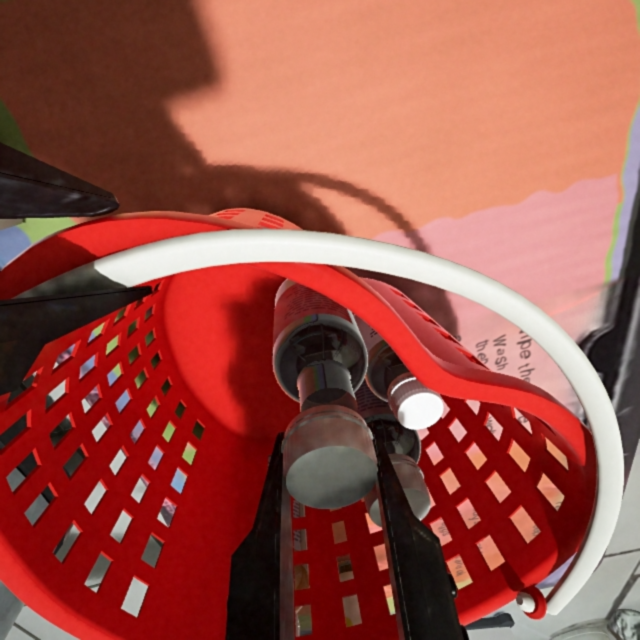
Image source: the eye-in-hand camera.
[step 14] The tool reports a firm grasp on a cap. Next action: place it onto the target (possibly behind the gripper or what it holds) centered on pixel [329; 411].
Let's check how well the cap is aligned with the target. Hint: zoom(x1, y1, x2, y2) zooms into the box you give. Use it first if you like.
zoom(240, 360, 390, 510)
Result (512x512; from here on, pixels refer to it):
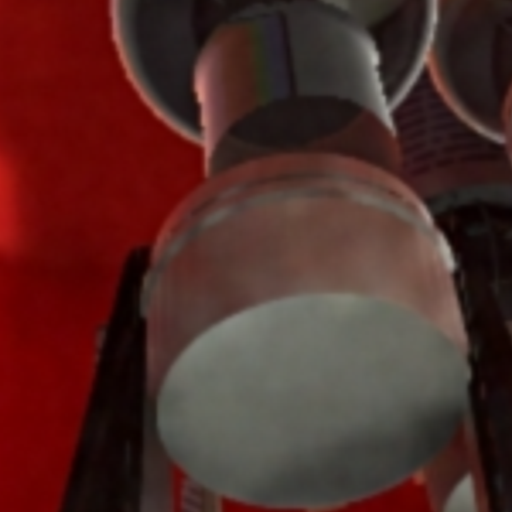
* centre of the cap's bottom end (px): [295, 261]
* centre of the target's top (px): [304, 174]
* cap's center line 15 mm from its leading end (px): [312, 394]
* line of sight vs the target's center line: 42 degrees
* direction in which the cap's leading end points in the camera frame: [-0.08, -0.46, 0.89]
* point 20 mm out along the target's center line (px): [330, 326]
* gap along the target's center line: 1.22 cm
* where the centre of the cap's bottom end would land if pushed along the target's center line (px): [282, 174]
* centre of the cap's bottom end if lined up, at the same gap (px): [319, 261]
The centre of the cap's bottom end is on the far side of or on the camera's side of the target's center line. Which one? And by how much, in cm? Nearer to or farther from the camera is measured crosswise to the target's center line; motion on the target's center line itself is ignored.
camera's side, 0.05 cm
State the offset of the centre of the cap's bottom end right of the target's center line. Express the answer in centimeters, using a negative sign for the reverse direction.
-0.23
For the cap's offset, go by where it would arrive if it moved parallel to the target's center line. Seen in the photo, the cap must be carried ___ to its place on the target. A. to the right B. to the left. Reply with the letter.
A
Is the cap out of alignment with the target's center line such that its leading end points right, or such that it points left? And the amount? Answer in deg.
right, 1 degree
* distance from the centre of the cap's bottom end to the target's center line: 0.24 cm
